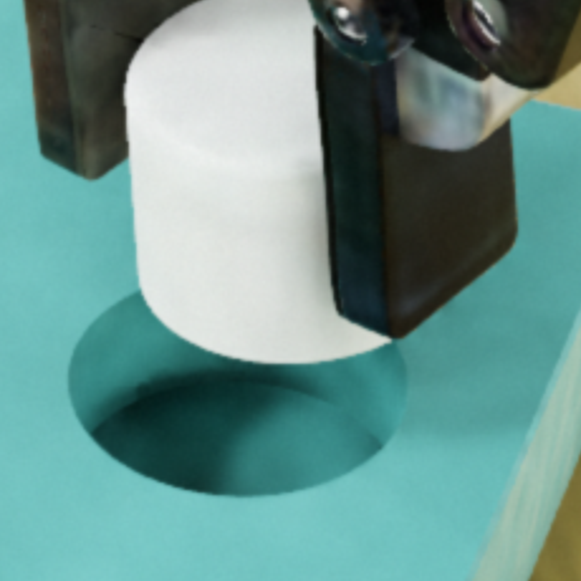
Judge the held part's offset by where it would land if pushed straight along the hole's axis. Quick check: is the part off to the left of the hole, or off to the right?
It's off to the right.
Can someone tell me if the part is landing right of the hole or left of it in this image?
It's landing right of it.
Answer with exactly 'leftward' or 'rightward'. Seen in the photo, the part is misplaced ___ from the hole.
rightward
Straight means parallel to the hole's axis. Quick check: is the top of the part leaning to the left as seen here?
Yes.
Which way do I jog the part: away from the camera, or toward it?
toward
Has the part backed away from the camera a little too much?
Yes
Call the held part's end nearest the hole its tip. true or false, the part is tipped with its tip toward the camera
true
